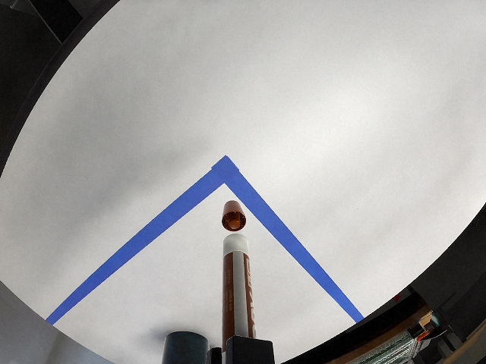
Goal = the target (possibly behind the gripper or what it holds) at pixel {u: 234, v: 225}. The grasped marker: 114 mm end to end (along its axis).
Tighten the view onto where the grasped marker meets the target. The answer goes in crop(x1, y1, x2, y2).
crop(200, 190, 300, 290)
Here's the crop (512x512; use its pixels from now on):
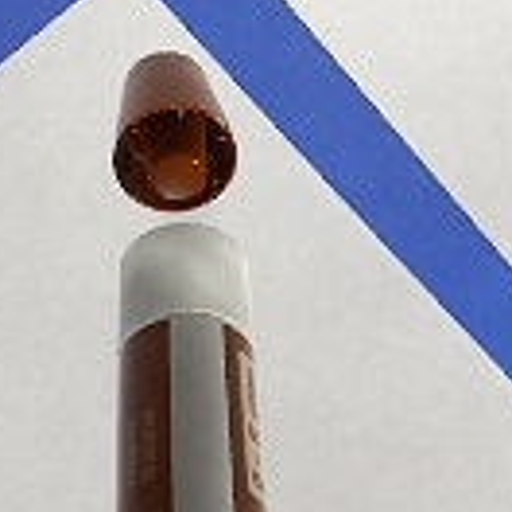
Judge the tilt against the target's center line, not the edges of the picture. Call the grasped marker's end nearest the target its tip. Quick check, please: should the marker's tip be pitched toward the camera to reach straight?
No
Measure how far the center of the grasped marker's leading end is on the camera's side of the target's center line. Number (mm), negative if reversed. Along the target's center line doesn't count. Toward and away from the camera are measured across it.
-5
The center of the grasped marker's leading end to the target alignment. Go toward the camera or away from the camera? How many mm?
Toward, 5 mm
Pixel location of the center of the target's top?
(178, 179)
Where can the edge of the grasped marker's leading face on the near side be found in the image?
(176, 221)
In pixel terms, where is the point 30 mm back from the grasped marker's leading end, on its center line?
(189, 440)
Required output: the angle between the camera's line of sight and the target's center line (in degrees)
32°
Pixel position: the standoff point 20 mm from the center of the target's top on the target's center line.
(189, 258)
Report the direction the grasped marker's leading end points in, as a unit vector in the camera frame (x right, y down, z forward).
[-0.04, -0.50, 0.87]
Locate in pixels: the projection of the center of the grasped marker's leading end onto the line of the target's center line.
(186, 239)
